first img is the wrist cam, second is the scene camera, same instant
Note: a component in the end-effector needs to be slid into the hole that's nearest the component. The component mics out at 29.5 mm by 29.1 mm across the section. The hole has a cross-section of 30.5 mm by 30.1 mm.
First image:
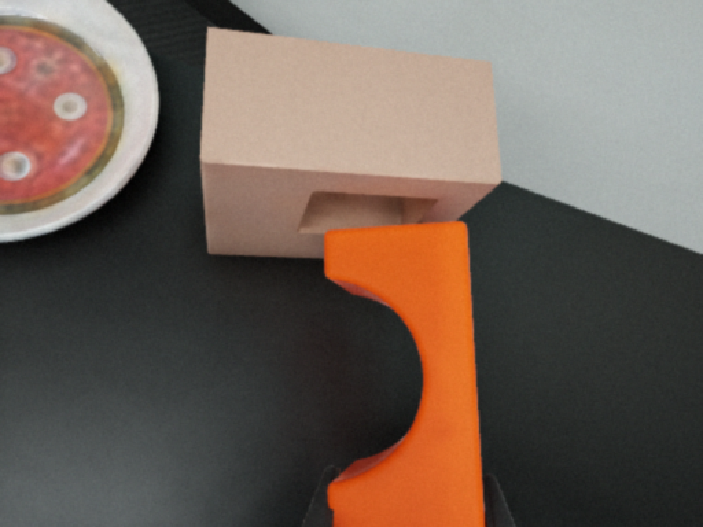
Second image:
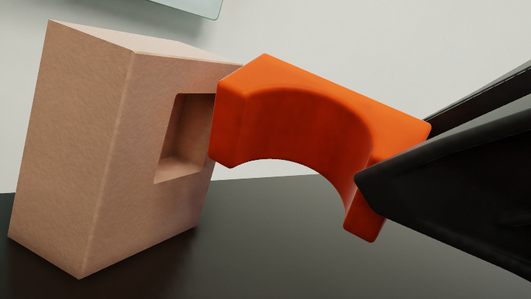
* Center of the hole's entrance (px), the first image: (362, 217)
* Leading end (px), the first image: (400, 239)
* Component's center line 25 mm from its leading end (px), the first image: (404, 351)
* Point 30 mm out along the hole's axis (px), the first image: (365, 335)
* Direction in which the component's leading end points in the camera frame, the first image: [-0.02, -0.98, 0.18]
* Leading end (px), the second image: (234, 103)
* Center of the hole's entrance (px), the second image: (190, 136)
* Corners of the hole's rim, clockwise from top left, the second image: (176, 93), (223, 93), (201, 171), (152, 184)
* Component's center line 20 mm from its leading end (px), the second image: (286, 128)
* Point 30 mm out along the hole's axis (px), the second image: (267, 168)
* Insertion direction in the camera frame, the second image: [-0.87, -0.36, 0.34]
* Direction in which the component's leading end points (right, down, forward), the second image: [-0.85, -0.43, 0.30]
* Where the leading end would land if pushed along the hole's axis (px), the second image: (209, 93)
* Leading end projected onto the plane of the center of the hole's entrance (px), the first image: (398, 196)
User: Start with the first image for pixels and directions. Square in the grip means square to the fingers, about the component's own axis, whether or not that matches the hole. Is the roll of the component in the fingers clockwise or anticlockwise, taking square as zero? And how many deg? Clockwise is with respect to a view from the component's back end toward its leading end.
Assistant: 6° anticlockwise
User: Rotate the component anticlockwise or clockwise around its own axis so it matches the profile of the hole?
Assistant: Clockwise
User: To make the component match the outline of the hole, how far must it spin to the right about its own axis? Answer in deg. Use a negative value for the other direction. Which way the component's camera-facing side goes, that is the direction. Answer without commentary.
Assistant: 23
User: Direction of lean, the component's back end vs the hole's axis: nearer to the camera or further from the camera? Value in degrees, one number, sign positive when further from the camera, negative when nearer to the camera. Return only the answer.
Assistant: 5
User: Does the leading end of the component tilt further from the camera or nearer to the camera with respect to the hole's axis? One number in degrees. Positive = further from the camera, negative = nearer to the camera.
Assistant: -5
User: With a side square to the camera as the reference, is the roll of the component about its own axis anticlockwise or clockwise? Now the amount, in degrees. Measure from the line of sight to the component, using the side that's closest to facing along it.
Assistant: 5° anticlockwise
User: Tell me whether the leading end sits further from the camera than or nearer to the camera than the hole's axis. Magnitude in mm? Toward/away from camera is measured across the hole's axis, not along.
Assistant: 13 mm nearer
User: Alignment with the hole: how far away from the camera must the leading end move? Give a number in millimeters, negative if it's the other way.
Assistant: 13
